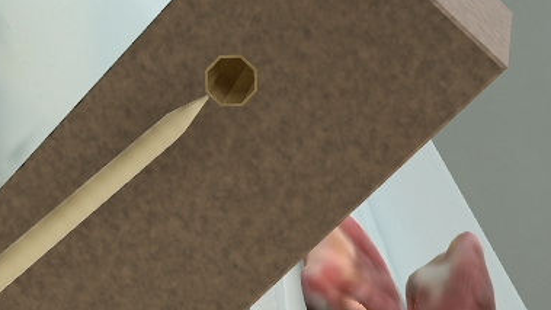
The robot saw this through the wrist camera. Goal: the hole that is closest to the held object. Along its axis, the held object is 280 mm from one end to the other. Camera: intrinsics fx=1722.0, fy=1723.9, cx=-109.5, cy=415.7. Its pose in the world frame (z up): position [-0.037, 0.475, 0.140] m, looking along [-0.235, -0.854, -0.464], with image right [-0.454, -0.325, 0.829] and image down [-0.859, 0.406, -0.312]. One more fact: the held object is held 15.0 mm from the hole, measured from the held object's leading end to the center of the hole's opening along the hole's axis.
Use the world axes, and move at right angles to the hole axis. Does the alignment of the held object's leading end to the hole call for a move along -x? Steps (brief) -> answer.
Move right ≈ 1.7 mm, along [-0.48, 0.00, 0.88]
Move toward the bottom of the picture ≈ 0.8 mm, along [-0.88, 0.00, -0.48]
x: 1.7 × -0.48 + 0.8 × -0.88 = -1.5 mm
Final answer: yes
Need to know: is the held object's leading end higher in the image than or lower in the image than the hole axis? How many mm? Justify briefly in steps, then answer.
Leading end at [207, 96], hole at [230, 80]
Gap along the axis ≈ 15.0 mm
Pushed straight in, it lands at [221, 75]
Its miss has a component of 4.4 px toward the top of the picture
Scale that way ≈ 5.61 px/mm
Offset = 4.4 / 5.61 = 0.8 mm
Final answer: higher, 0.8 mm
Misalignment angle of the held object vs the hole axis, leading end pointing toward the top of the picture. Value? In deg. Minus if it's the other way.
11
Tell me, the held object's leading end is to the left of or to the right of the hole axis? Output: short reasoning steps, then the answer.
Leading end at [207, 96], hole at [230, 80]
Gap along the axis ≈ 15.0 mm
Pushed straight in, it lands at [221, 75]
Its miss has a component of 9.9 px left
Scale that way ≈ 5.69 px/mm
Offset = 9.9 / 5.69 = 1.7 mm
Final answer: left
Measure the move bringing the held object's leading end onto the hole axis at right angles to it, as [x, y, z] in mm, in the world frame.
[-1.5, 0.0, 1.2]
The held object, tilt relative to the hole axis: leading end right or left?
right
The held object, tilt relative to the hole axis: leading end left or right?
right
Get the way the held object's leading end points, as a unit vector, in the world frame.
[0.03, -0.94, 0.35]
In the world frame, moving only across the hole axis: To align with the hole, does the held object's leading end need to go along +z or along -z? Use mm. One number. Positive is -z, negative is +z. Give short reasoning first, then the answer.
Move right ≈ 1.7 mm, along [-0.48, 0.00, 0.88]
Move toward the bottom of the picture ≈ 0.8 mm, along [-0.88, 0.00, -0.48]
z: 1.7 × 0.88 + 0.8 × -0.48 = 1.1 mm
Final answer: -1.1
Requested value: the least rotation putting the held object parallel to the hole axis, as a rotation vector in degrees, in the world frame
[21, 0, -2]
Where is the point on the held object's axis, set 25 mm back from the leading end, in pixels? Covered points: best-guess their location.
[134, 158]
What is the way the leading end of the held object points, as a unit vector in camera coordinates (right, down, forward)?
[0.58, -0.51, 0.63]
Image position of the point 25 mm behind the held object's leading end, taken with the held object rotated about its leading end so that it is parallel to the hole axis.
[180, 136]
